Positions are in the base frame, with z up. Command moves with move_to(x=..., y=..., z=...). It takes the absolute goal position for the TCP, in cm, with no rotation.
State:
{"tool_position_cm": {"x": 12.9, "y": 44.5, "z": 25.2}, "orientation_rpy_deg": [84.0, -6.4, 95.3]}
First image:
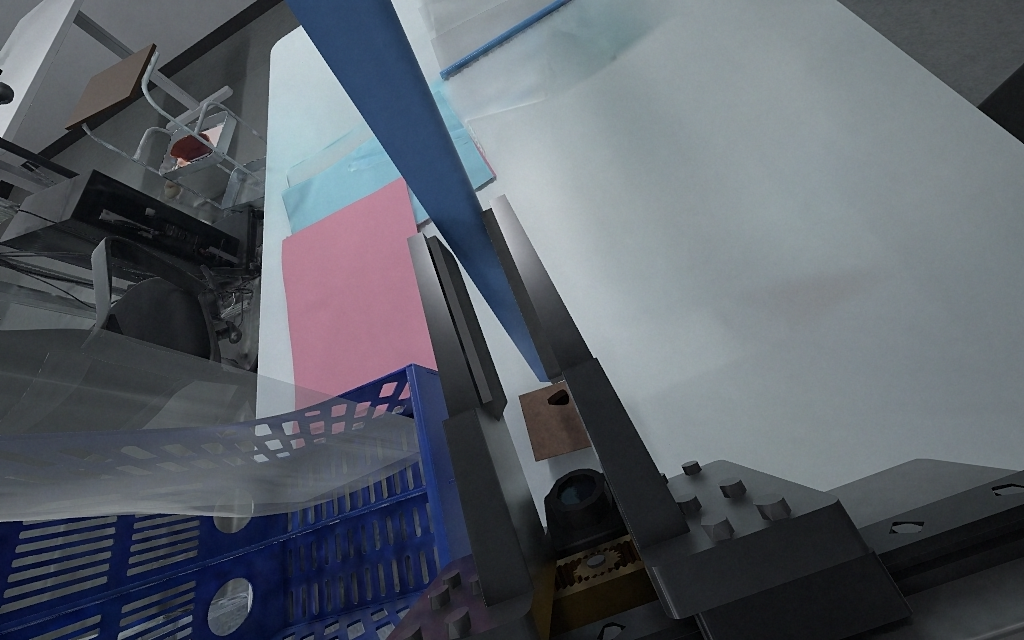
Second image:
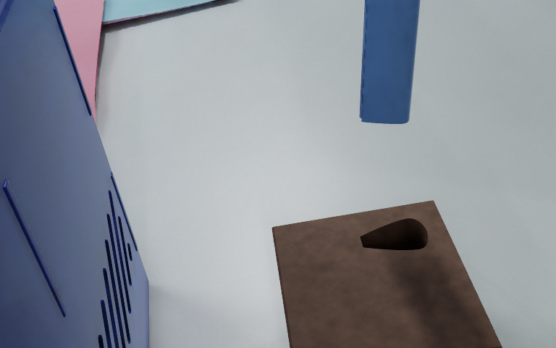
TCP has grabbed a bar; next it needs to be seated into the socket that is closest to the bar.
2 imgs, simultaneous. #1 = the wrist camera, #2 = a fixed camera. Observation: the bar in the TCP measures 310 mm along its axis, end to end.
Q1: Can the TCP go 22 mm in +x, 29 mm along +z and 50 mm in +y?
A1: move_to(x=15.1, y=49.5, z=28.1)
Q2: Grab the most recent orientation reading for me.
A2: [84.0, -6.4, 95.3]
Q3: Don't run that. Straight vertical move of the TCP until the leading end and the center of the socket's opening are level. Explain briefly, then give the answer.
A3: Now at {"x": 12.9, "y": 44.5, "z": 25.2}
Move by {"x": 0.0, "y": 0.0, "z": -3.0}
x: 12.9 + 0.0 = 12.9
y: 44.5 + 0.0 = 44.5
z: 25.2 - 3.0 = 22.2
So: move_to(x=12.9, y=44.5, z=22.2)
